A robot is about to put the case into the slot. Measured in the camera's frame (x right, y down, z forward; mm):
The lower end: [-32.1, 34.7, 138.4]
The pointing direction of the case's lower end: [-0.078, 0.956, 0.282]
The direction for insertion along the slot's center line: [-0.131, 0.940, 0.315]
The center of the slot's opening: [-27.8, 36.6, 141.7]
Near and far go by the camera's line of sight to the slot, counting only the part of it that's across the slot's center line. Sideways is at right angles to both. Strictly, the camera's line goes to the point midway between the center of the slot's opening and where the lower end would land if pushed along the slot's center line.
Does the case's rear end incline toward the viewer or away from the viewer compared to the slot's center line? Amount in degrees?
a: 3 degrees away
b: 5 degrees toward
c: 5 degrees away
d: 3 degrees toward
a
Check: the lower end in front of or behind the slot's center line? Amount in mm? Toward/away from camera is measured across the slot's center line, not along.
1.7 mm in front
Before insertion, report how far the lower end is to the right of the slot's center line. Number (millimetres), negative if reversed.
-5.0
